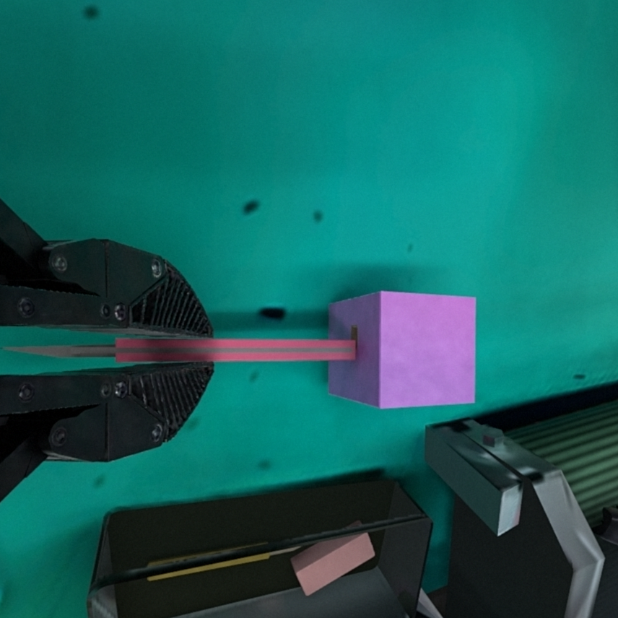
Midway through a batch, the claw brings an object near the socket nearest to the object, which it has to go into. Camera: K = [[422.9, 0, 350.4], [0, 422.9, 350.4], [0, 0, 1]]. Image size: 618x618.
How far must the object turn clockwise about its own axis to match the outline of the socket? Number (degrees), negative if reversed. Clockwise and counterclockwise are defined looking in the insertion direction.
-1

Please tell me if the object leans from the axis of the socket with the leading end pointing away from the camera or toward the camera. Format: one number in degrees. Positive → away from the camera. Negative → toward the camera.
-3

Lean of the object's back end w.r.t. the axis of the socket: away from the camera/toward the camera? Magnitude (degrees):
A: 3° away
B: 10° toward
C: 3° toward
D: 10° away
A

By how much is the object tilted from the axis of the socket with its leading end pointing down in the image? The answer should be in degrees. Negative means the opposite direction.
0

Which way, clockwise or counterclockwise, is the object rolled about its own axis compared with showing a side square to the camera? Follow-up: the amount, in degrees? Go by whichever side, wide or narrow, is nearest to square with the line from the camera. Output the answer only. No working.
clockwise, 1°

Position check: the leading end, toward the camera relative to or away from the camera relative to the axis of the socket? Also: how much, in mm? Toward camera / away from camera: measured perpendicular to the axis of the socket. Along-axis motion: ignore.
toward, 2 mm

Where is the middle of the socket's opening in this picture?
(354, 337)

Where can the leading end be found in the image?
(353, 349)

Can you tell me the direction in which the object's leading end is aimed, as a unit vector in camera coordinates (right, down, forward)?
[0.93, 0.00, 0.36]

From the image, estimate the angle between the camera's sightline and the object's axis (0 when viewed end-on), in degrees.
68°

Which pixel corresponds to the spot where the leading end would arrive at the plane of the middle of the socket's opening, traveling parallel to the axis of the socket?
(356, 349)

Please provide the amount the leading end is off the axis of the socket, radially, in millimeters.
7 mm
